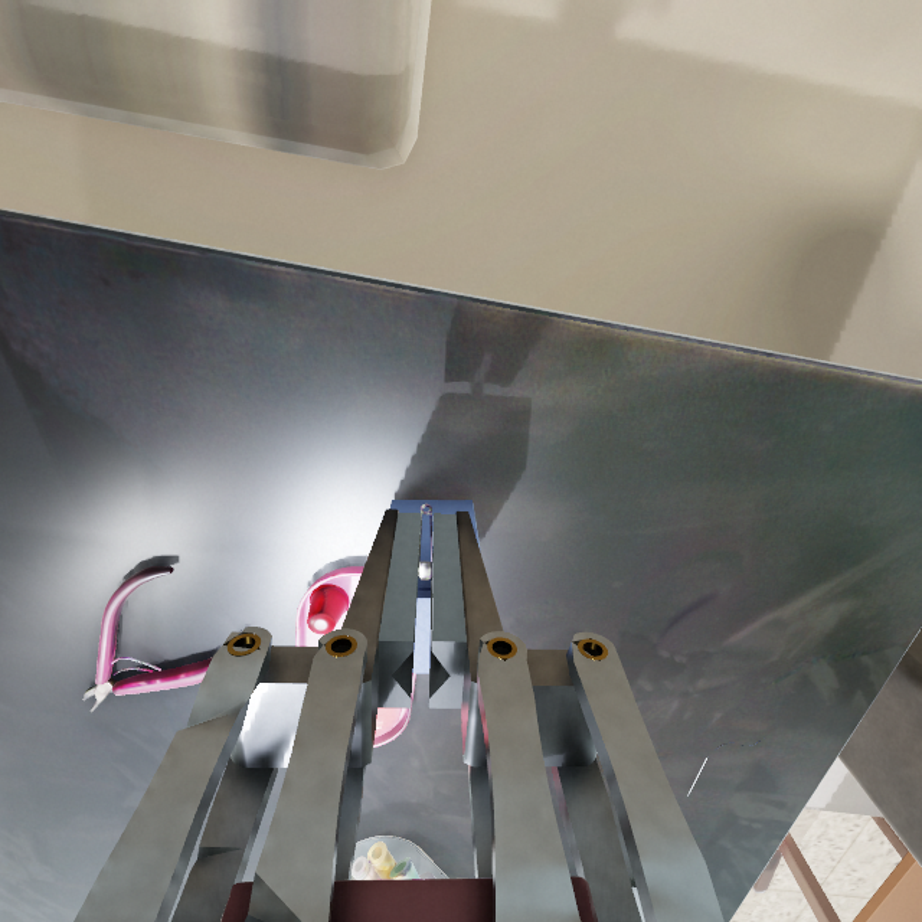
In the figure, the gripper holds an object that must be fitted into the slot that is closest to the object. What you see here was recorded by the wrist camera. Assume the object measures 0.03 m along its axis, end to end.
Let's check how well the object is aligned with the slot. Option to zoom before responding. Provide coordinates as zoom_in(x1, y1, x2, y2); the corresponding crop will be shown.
zoom_in(380, 500, 530, 650)
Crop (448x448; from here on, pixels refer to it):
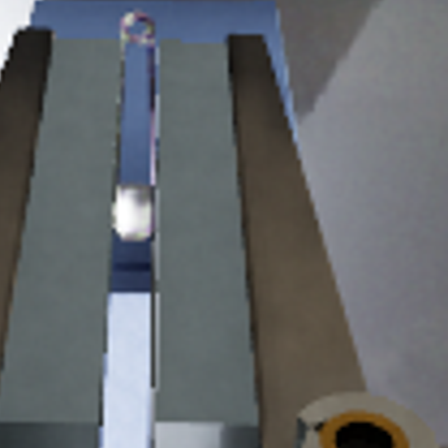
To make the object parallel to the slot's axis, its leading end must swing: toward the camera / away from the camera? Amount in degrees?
1.9° away
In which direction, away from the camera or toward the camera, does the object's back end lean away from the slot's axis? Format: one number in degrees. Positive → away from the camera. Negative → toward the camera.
1.9
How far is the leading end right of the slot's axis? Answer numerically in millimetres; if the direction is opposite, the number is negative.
-0.3
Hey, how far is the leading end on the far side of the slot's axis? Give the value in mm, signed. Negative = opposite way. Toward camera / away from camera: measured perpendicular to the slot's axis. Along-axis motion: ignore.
1.6
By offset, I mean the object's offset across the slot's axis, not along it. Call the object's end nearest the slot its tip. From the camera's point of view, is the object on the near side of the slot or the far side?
The far side.
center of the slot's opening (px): [136, 266]
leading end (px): [134, 240]
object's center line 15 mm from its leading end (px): [135, 128]
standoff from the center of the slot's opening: 2.5 mm
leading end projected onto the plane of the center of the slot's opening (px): [133, 258]
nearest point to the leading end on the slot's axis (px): [136, 248]
